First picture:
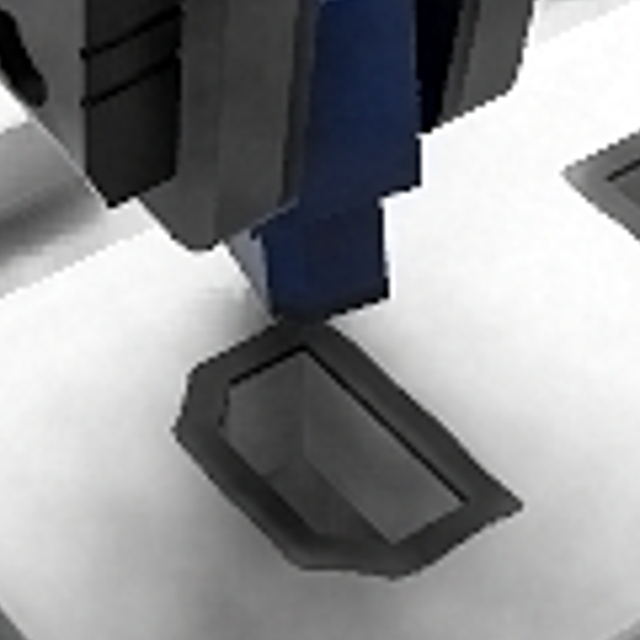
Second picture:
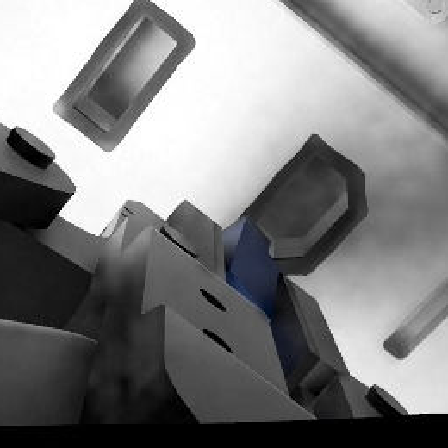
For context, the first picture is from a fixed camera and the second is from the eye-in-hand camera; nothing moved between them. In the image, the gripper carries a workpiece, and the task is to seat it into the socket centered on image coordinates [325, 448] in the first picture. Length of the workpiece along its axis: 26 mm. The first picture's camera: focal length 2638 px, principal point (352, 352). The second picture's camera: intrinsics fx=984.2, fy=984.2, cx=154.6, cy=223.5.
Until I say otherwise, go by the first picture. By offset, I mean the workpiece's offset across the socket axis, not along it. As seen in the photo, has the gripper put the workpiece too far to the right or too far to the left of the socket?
It has put it too far to the left.
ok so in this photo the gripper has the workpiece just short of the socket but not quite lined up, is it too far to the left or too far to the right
too far to the left
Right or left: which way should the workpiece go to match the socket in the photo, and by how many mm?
Right, 2.6 mm
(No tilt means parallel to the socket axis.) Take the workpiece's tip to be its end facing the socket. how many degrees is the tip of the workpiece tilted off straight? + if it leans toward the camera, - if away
+4°
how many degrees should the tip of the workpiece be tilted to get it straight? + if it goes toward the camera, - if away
-4°
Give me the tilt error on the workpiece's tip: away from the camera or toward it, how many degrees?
Toward the camera, 4°
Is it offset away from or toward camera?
Away
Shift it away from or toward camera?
Toward
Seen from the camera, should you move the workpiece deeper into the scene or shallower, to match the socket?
Shallower
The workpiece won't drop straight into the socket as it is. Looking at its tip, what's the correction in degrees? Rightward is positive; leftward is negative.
-5°
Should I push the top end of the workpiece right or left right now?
Right
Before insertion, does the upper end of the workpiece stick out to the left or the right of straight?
left
